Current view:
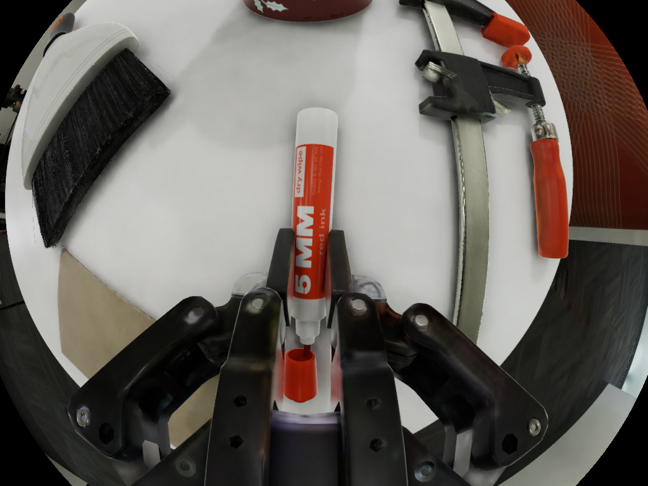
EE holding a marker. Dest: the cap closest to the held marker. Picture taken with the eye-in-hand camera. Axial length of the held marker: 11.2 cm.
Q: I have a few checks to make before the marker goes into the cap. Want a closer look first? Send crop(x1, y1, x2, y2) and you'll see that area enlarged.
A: crop(250, 290, 350, 390)
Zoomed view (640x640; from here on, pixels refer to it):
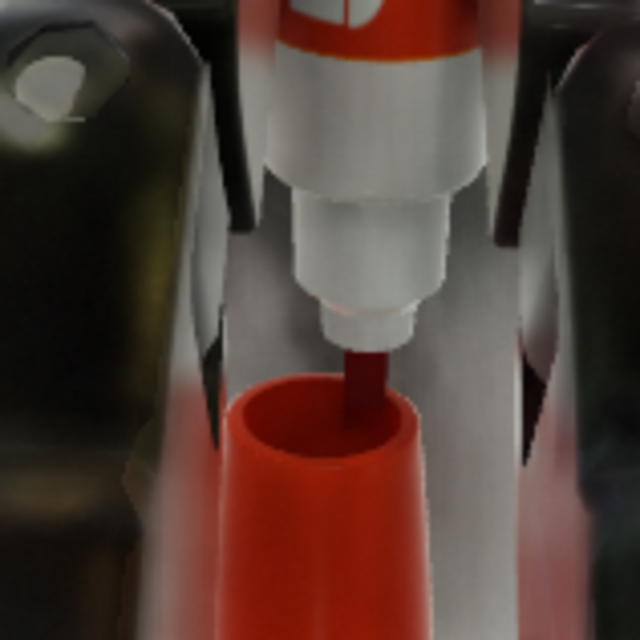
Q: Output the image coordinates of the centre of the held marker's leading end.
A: (365, 397)
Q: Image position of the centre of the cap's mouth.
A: (322, 416)
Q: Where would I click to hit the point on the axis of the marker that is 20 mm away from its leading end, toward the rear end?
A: (372, 166)
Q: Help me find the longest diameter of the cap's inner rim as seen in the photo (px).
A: 158 px
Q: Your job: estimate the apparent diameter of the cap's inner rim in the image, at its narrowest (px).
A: 79 px
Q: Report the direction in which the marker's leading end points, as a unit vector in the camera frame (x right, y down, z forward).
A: [-0.05, 0.99, 0.11]
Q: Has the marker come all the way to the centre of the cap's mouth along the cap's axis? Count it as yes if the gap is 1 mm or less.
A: yes
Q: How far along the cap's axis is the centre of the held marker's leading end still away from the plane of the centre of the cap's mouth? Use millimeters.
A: 0.6 mm
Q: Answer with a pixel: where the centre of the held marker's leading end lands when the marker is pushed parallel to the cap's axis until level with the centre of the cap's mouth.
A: (365, 404)
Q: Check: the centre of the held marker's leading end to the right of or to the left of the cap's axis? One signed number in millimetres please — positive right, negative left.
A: +3.2
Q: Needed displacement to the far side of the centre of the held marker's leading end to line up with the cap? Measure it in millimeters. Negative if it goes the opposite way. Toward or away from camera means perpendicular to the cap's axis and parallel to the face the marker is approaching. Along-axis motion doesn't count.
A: -2.0
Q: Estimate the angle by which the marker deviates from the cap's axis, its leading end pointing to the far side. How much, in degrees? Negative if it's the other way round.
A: +2
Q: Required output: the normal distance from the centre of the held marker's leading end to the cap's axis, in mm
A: 3.8 mm
